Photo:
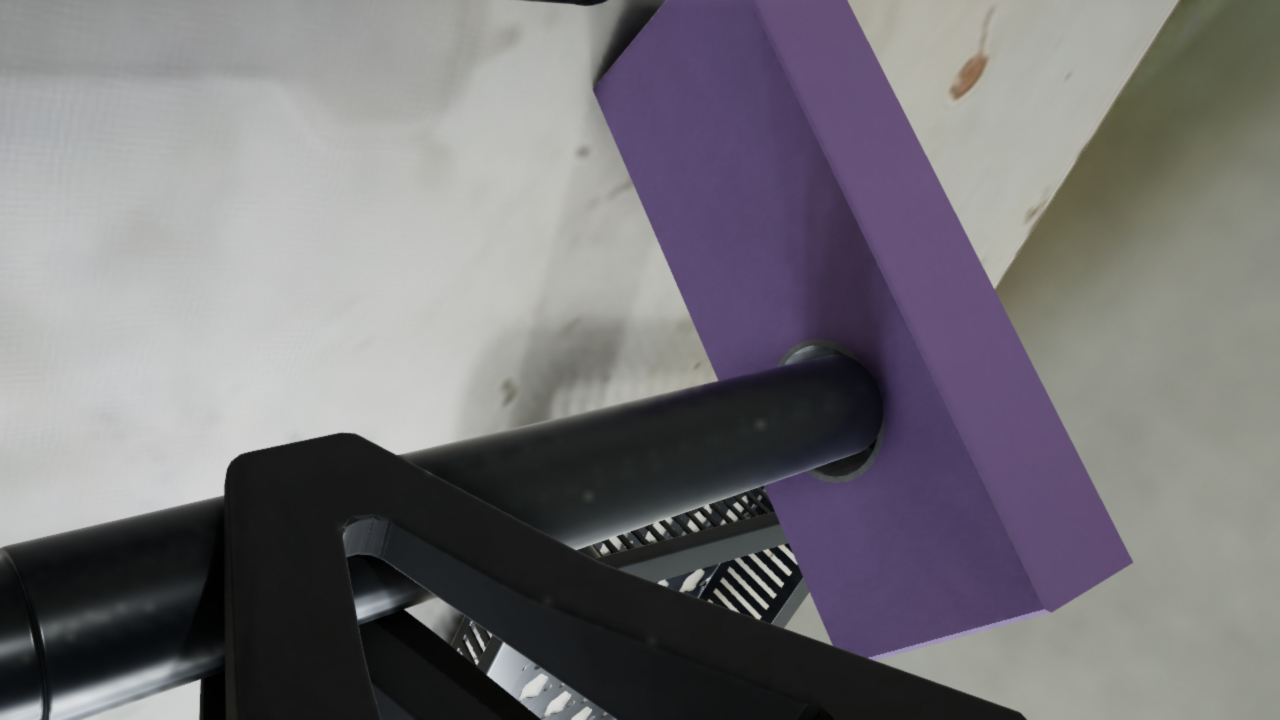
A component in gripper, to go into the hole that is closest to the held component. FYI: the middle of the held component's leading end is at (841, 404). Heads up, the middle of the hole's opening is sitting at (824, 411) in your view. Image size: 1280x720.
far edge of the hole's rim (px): (778, 424)
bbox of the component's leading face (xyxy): [800, 354, 884, 454]
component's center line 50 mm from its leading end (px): (624, 466)
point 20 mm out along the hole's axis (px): (744, 434)
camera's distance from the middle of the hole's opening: 18.5 cm
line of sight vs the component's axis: 38°
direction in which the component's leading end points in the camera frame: [0.73, -0.14, 0.67]

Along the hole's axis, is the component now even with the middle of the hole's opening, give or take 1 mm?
yes
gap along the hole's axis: 0.8 mm
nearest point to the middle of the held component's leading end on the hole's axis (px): (821, 412)
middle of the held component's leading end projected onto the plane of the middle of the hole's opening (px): (844, 403)

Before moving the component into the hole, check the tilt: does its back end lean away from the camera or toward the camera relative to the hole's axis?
toward

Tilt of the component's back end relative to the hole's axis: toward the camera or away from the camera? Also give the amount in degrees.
toward, 3°

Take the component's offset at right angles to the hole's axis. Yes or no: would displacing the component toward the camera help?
No
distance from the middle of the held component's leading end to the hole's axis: 4.9 mm
